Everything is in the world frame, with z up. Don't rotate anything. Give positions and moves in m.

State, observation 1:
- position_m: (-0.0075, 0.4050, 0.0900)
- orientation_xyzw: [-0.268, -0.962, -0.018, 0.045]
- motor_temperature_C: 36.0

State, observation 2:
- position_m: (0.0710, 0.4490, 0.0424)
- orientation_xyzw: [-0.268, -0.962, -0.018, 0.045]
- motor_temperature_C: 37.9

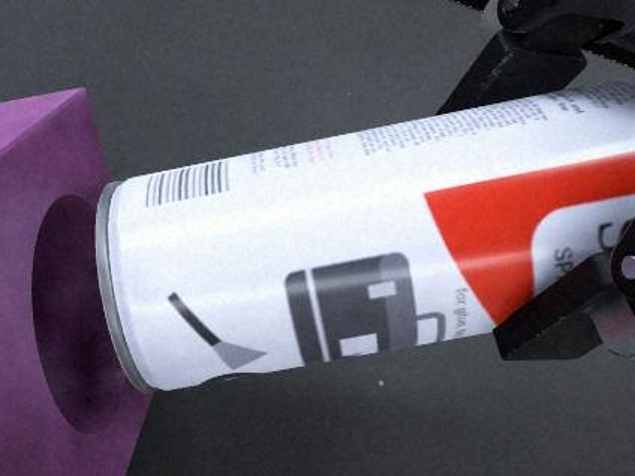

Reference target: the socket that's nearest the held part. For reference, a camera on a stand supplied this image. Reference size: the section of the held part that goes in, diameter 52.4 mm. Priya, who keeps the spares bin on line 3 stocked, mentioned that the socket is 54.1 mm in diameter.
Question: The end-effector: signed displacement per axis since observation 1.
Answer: (0.0785, 0.0440, -0.0476)
